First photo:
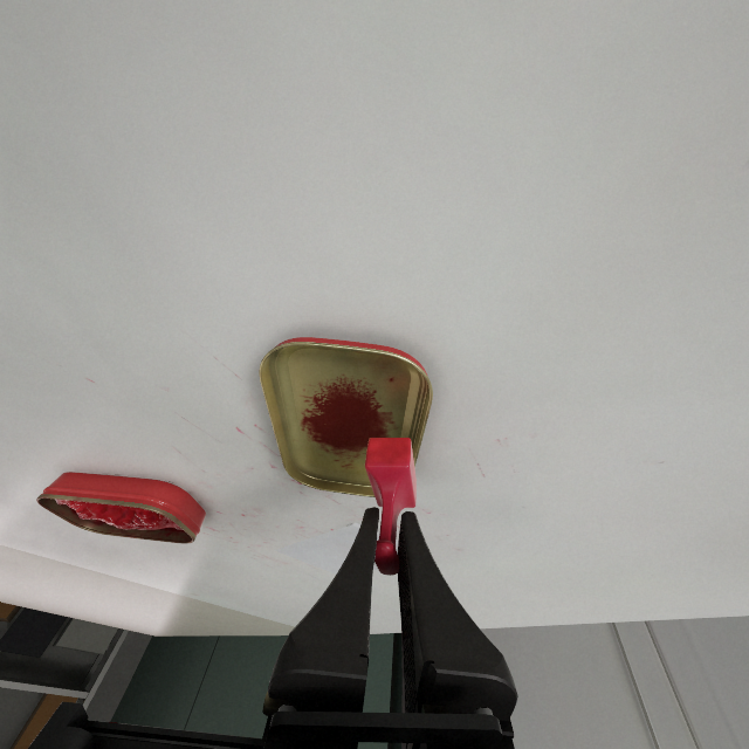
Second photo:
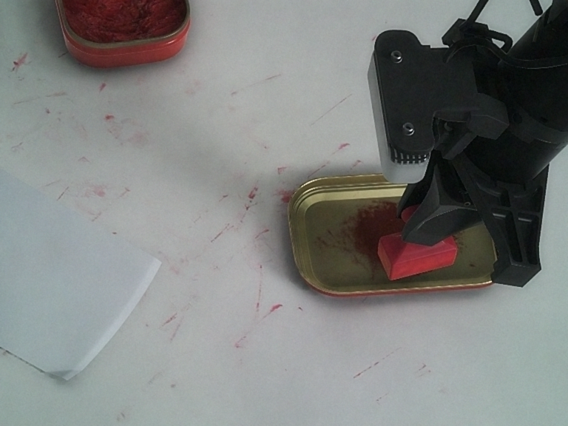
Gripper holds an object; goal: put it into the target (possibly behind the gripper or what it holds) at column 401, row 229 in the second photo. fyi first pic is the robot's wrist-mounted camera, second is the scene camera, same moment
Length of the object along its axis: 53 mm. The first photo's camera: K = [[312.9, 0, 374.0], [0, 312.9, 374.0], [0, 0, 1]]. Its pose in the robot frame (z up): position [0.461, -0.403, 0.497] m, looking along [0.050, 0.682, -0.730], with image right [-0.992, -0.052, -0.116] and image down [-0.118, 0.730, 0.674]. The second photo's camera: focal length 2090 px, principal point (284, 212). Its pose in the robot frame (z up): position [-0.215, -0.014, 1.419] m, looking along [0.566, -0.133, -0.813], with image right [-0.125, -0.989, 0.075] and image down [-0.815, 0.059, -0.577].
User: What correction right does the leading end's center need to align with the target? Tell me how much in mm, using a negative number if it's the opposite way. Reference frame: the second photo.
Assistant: -11.9
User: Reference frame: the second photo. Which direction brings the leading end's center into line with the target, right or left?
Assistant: Left
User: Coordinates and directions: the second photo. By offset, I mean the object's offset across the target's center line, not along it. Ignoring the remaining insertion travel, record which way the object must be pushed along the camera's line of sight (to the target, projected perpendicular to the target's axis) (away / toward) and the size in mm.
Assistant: Away, 26.2 mm
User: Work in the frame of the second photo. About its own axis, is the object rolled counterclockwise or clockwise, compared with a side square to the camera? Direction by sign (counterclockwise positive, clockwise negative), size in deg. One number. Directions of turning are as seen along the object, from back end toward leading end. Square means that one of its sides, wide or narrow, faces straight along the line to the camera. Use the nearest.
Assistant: 32
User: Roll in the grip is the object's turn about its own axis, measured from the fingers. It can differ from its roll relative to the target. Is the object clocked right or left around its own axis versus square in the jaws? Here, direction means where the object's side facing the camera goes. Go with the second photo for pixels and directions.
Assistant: Right
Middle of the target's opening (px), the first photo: (345, 439)
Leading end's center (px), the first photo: (394, 459)
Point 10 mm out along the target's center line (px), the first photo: (342, 454)
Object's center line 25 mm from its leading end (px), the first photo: (390, 505)
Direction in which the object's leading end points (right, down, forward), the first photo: [0.11, -0.68, 0.73]
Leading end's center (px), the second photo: (415, 258)
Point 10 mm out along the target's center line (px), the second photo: (403, 219)
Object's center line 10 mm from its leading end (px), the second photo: (417, 249)
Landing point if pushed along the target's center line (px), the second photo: (413, 268)
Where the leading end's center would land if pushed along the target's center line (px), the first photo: (395, 443)
